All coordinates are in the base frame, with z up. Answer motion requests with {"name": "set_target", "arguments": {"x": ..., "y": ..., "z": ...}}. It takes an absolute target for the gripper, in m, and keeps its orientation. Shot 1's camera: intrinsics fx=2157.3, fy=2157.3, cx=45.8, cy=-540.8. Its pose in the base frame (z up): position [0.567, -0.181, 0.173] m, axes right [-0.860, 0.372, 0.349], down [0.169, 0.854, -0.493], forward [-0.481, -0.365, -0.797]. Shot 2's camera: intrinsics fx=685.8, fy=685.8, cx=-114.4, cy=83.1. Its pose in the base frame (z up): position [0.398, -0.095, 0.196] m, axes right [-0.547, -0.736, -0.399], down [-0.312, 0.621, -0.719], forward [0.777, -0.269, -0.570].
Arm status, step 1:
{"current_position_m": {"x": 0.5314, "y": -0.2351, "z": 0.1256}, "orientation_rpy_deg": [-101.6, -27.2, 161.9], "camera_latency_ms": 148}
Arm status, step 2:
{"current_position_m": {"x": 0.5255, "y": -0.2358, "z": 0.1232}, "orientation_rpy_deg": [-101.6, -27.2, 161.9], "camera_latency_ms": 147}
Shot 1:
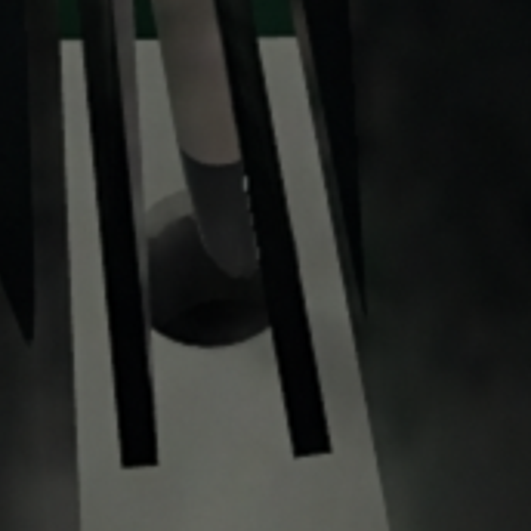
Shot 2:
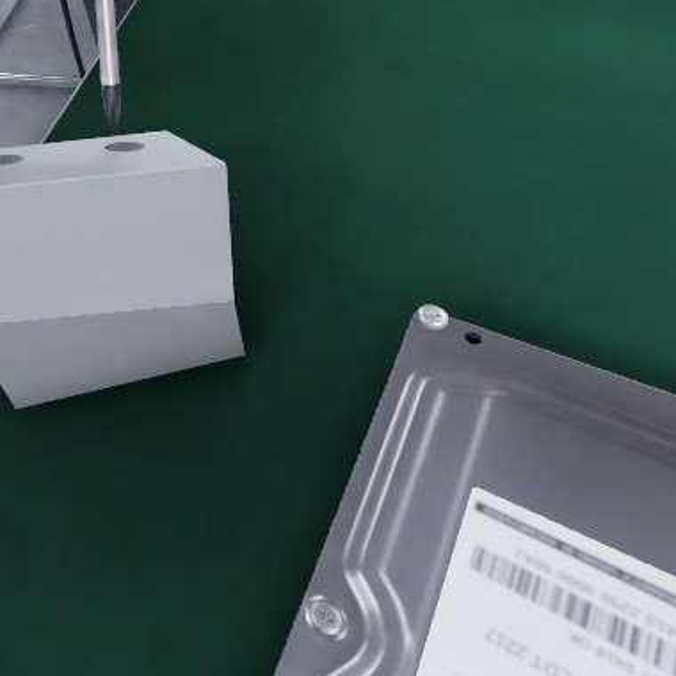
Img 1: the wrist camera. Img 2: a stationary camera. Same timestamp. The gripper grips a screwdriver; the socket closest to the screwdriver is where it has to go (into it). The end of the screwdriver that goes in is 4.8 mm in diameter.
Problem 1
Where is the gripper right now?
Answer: {"x": 0.5255, "y": -0.2358, "z": 0.1232}
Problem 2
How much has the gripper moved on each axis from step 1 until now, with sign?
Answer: {"x": -0.0059, "y": -0.0007, "z": -0.0024}
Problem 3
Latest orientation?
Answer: [-101.6, -27.2, 161.9]
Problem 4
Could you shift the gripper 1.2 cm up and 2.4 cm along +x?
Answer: {"name": "set_target", "arguments": {"x": 0.5495, "y": -0.2358, "z": 0.1352}}
